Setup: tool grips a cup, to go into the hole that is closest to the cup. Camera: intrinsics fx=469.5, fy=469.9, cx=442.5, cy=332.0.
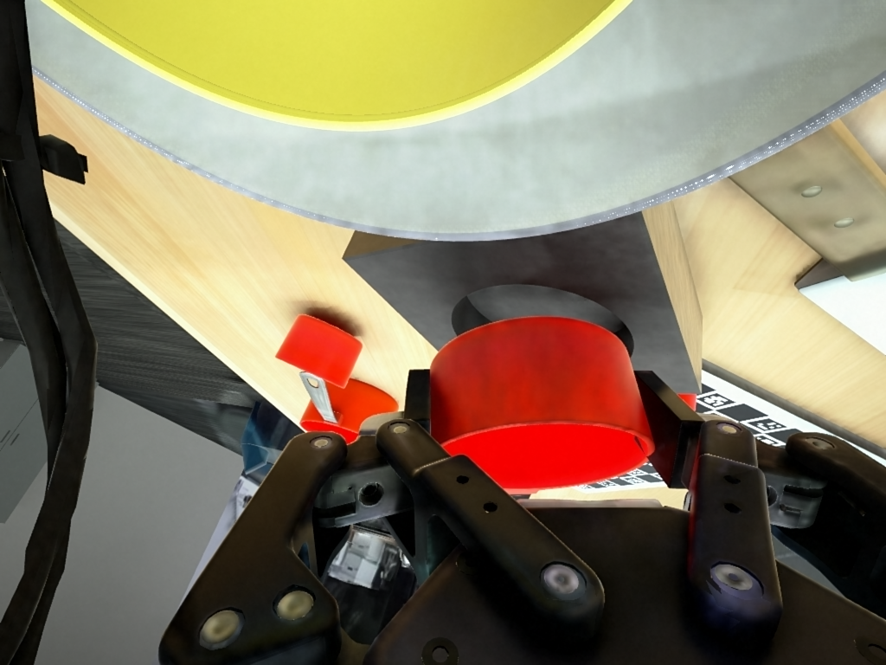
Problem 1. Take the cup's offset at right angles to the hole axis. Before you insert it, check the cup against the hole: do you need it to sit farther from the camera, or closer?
Farther

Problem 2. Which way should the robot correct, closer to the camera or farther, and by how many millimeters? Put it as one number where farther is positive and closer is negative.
+22 mm

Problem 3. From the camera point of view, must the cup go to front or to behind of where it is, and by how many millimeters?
To behind, 22 mm

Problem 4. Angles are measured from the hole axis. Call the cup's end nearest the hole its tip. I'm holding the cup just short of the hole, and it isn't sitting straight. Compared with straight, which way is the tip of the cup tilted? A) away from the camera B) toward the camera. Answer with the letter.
A

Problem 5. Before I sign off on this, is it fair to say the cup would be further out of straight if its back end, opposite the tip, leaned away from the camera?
No

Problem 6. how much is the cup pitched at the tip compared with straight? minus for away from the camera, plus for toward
-3°

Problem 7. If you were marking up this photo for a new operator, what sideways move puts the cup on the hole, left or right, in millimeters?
Right, 2 mm

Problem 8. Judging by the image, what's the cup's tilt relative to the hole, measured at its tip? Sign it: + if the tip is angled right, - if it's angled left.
-16°

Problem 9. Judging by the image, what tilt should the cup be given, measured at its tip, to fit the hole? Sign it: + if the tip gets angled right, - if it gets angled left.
16°

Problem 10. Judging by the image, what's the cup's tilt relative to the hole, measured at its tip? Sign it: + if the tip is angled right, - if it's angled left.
-16°
